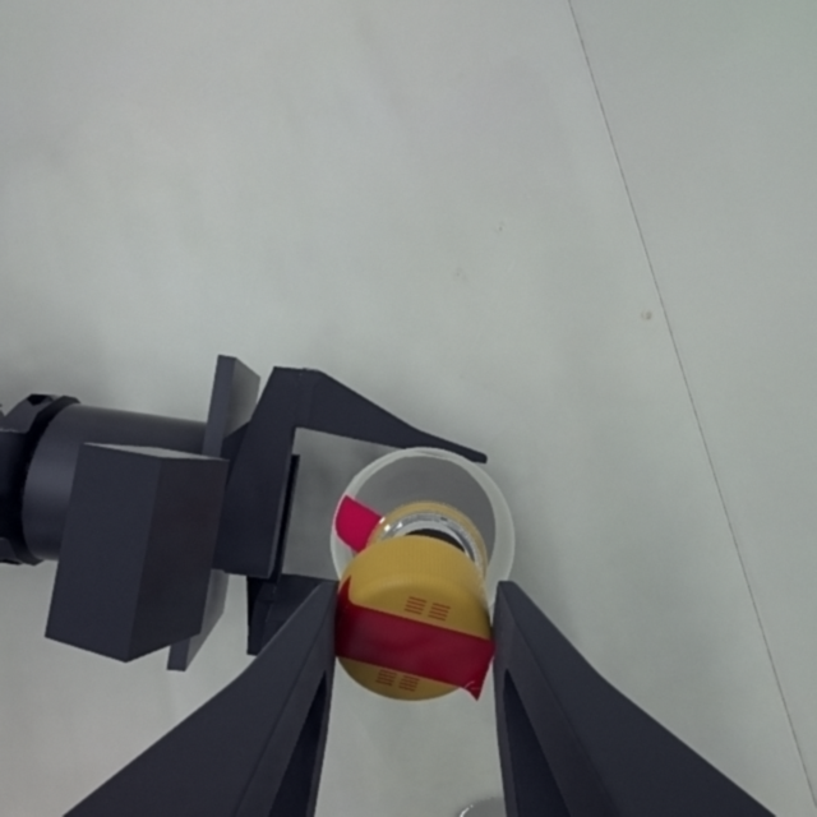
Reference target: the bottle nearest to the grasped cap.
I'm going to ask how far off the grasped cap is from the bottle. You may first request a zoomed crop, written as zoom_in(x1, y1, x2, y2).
zoom_in(240, 430, 520, 710)
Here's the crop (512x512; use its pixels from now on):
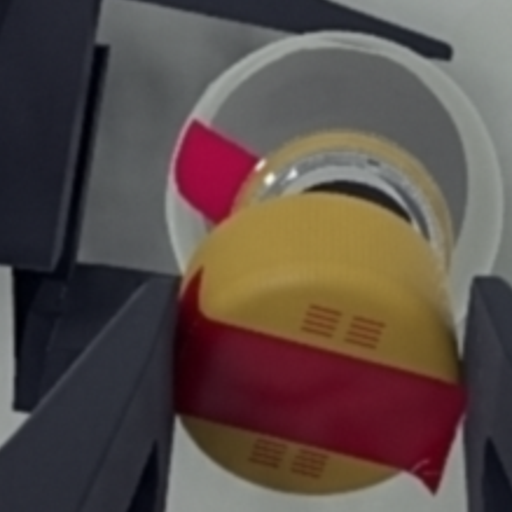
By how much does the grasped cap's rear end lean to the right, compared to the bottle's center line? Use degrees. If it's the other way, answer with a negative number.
0
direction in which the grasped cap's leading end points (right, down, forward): [0.01, -0.37, 0.93]
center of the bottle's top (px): (342, 266)
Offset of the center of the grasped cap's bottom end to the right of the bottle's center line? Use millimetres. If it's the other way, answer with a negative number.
-3
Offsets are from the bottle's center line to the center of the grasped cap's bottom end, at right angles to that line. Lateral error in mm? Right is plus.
-3 mm
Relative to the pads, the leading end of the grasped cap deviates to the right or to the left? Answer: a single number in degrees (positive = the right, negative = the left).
0
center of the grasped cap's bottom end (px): (315, 307)
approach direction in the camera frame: [0.02, 0.07, 1.00]
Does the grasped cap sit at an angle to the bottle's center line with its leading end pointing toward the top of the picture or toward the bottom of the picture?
up
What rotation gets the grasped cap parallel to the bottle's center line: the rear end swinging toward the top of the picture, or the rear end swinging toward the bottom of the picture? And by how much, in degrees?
up, 26°
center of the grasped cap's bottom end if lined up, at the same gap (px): (345, 304)
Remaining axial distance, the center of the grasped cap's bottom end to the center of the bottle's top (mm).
Hard to tell when looking along the axis: roughly 18 to 33 mm. A look from the side would help.
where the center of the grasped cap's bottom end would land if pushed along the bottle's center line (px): (316, 267)
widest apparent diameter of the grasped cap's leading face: 271 px
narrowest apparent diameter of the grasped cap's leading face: 219 px
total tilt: 26°
